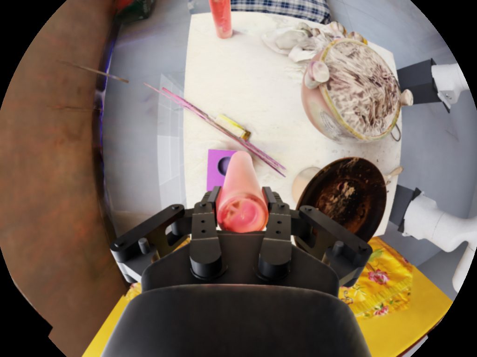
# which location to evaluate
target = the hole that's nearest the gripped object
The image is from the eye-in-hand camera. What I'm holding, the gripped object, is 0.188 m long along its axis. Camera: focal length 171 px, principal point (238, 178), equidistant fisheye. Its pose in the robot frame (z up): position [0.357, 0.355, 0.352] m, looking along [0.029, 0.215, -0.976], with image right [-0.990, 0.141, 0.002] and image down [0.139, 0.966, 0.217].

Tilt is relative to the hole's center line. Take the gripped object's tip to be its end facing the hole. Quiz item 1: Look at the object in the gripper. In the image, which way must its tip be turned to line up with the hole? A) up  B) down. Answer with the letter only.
B
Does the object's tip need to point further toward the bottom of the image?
Yes
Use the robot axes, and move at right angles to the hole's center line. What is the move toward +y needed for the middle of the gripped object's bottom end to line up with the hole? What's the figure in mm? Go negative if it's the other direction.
9.7
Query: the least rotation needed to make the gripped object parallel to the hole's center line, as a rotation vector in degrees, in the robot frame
[5, -1, 0]
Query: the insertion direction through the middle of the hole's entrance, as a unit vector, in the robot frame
[0.00, 0.00, -1.00]
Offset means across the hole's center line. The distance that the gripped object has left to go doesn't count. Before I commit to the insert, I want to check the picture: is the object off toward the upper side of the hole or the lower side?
It's off toward the upper side in the picture.
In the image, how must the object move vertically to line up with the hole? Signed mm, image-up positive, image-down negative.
-13.4 mm
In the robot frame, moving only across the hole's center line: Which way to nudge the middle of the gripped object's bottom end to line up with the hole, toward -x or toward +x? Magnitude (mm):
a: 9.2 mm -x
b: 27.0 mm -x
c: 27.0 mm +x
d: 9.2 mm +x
c
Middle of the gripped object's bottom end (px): (241, 161)
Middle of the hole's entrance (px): (227, 166)
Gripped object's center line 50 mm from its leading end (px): (241, 168)
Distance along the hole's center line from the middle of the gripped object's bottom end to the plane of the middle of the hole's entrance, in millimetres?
Hard to tell when looking along the axis: about 9 to 42 mm. A look from the side would help.
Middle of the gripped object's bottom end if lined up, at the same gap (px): (226, 168)
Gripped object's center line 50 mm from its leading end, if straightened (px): (241, 165)
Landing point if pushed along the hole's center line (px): (241, 159)
